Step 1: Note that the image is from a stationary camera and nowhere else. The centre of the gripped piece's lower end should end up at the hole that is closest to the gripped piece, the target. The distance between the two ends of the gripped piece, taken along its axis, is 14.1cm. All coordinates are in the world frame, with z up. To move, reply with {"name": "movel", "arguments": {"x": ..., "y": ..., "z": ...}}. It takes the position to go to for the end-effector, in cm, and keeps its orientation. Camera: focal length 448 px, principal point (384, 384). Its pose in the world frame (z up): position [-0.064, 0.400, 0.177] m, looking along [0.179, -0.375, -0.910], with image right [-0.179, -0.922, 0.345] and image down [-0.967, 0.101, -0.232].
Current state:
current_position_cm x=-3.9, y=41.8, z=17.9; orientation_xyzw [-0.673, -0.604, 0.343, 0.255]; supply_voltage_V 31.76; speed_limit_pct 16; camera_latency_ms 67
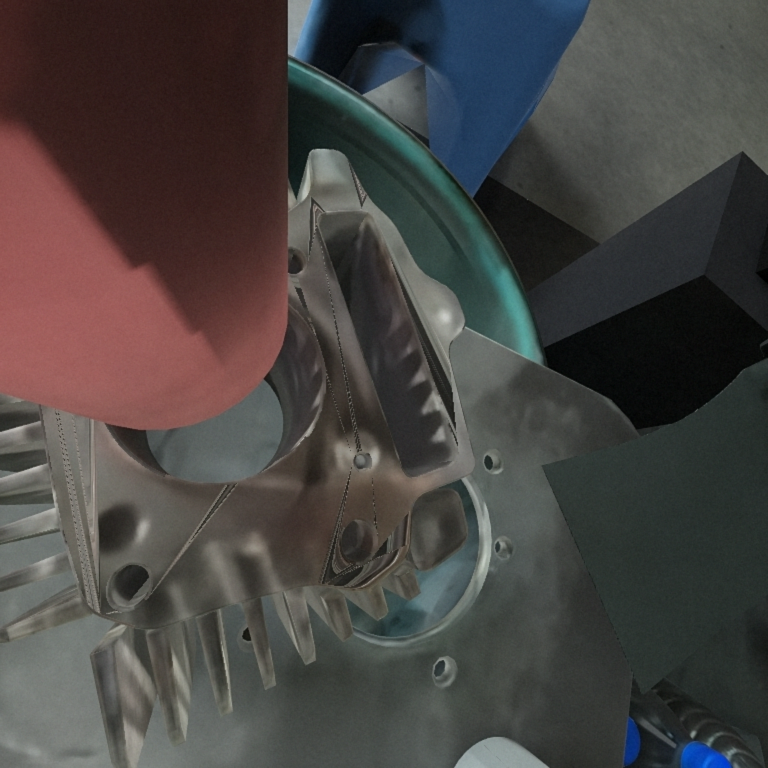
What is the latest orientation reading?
[-0.673, -0.604, 0.343, 0.255]
